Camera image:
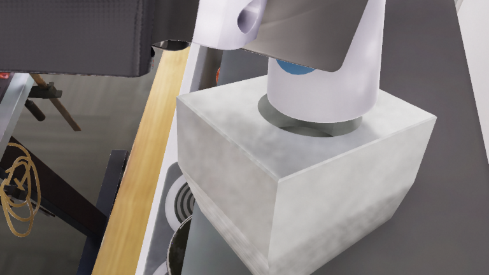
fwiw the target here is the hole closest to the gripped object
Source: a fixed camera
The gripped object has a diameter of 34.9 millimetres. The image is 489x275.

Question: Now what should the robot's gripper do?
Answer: Tilt the gripped object's back end 6° right, pivoting on its leading end. Move the gripped object 3 mm left and 4 mm to the far side. Then slide it straight in.
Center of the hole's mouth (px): (309, 109)
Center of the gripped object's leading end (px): (320, 100)
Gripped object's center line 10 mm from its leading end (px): (322, 70)
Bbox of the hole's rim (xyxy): [257, 87, 362, 137]
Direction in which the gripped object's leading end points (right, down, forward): [0.04, 0.86, 0.51]
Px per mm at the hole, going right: 3.0
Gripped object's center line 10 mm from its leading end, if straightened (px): (326, 71)
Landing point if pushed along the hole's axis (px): (317, 116)
